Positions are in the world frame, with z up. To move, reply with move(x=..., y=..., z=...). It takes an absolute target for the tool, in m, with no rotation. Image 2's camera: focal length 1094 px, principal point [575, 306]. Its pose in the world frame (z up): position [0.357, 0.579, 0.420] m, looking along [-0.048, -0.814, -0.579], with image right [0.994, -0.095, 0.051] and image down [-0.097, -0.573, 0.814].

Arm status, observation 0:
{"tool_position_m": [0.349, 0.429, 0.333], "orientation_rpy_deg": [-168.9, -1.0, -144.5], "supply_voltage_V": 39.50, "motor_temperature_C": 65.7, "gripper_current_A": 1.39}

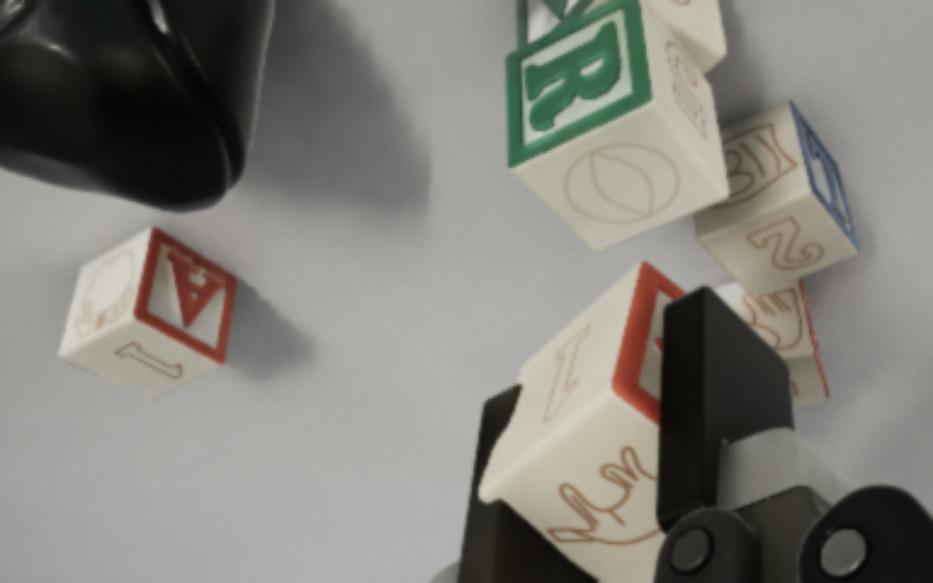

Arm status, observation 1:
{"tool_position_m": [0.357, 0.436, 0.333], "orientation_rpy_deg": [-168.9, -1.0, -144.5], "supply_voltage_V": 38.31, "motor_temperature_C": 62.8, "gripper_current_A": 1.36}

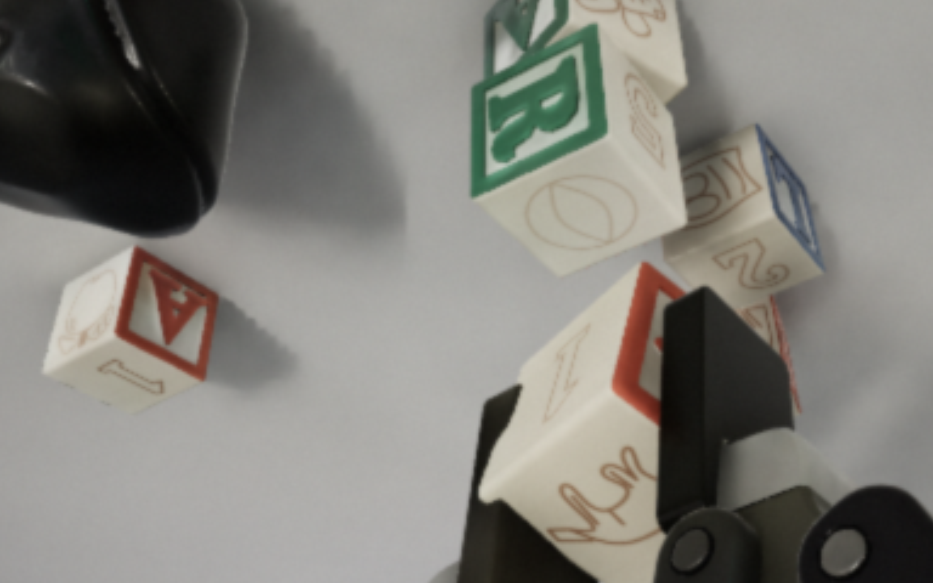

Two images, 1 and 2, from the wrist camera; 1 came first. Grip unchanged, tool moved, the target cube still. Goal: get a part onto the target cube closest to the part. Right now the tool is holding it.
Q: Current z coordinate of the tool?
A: 0.333 m
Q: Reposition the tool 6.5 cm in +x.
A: move(x=0.422, y=0.436, z=0.333)
